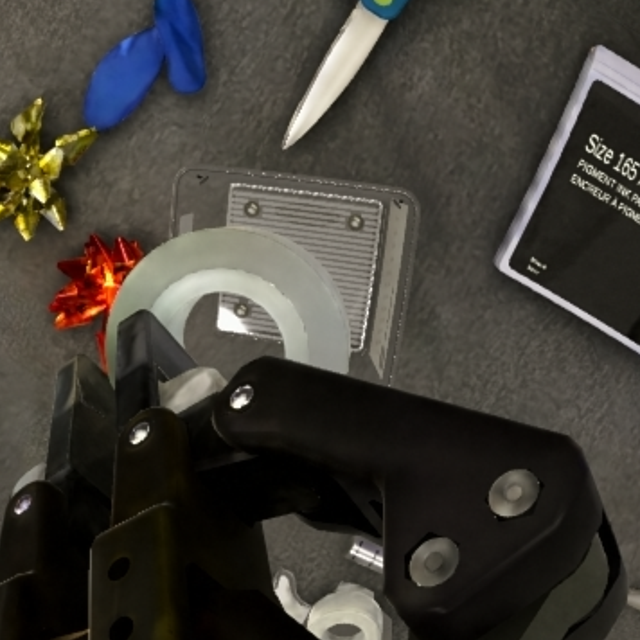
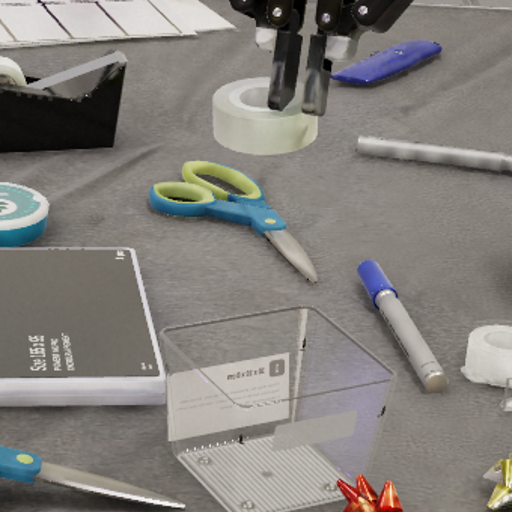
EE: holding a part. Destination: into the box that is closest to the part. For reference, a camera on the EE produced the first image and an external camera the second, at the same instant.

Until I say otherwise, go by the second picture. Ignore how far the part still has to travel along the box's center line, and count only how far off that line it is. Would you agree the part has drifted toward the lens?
Yes
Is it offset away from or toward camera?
Toward
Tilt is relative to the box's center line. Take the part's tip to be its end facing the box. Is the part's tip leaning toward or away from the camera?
It's leaning away from the camera.
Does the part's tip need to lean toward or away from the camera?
It needs to lean toward the camera.
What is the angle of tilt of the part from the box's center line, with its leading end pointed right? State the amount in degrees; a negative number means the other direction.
4.1
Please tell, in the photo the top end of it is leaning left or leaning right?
left
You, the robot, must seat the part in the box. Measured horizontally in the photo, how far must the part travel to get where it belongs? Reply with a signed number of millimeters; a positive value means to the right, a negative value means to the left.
+15 mm
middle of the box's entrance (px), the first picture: (283, 299)
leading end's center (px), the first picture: (237, 339)
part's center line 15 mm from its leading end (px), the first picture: (226, 351)
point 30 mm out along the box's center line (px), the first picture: (275, 316)
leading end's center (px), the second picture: (265, 133)
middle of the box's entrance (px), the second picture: (277, 353)
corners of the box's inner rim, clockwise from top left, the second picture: (159, 329), (310, 304), (398, 376), (240, 407)
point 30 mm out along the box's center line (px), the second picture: (281, 302)
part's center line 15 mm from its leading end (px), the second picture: (265, 105)
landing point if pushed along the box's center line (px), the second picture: (248, 358)
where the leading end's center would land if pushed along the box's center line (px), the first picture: (287, 255)
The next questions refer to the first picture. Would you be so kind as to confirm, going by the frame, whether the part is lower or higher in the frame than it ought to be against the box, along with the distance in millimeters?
Higher, 18 mm
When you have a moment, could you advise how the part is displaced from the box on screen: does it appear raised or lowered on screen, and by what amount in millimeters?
Raised, 18 mm
